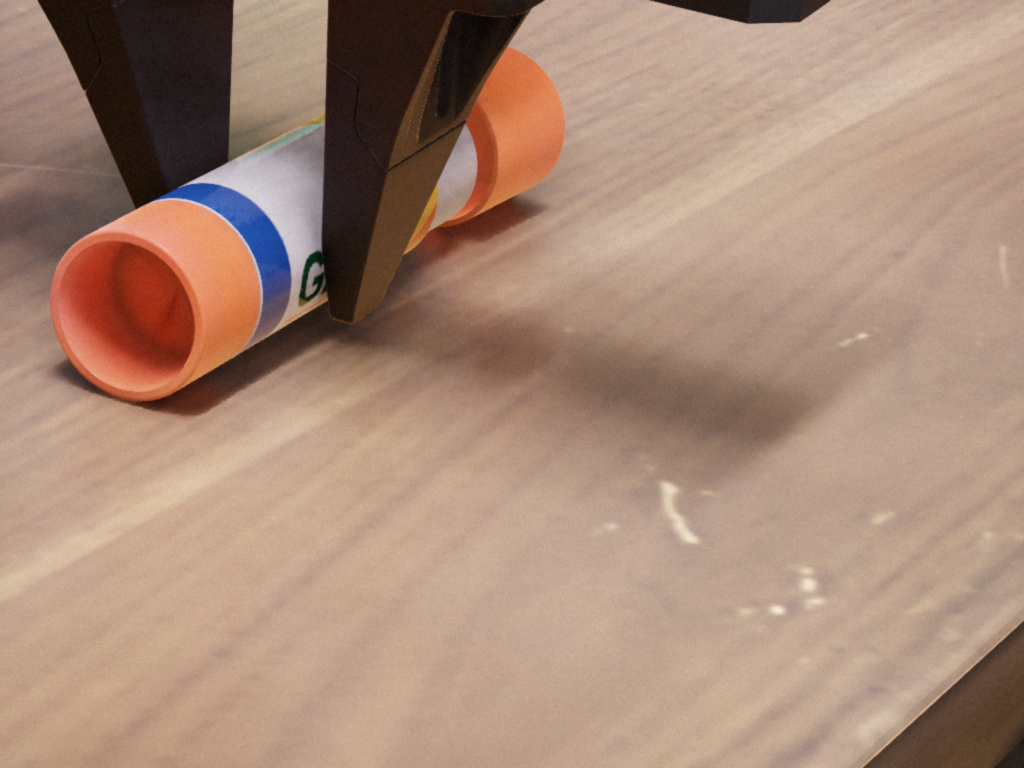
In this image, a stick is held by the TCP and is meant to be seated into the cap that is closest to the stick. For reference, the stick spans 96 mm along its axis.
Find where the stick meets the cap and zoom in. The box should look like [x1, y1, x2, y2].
[0, 0, 610, 610]
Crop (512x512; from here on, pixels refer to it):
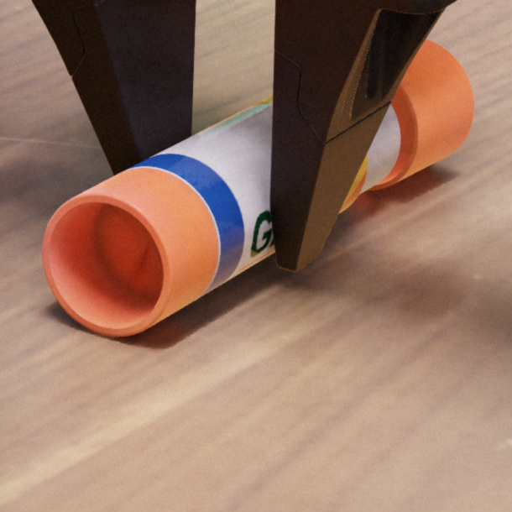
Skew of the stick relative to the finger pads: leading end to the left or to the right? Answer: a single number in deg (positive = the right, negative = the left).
0
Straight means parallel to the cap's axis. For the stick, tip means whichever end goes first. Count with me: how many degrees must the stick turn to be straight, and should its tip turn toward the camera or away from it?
4 degrees, toward the camera.
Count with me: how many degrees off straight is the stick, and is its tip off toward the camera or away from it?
4 degrees, away from the camera.
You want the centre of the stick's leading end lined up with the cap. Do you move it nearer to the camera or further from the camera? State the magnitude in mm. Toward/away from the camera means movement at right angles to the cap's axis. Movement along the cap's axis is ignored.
0.4 mm nearer
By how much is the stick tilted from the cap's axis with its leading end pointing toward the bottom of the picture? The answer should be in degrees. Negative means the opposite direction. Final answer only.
-2
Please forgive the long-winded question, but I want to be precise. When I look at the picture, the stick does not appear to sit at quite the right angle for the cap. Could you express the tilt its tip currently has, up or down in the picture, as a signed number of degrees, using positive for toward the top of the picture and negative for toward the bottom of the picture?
+2°
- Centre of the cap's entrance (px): (360, 125)
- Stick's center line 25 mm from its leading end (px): (289, 163)
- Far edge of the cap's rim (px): (313, 146)
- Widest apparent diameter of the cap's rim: 124 px
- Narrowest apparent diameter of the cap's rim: 102 px
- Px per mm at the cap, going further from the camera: 4.1
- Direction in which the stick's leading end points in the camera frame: [0.42, -0.30, 0.86]
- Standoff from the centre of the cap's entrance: 4.8 mm
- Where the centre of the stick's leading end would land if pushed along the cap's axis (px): (358, 126)
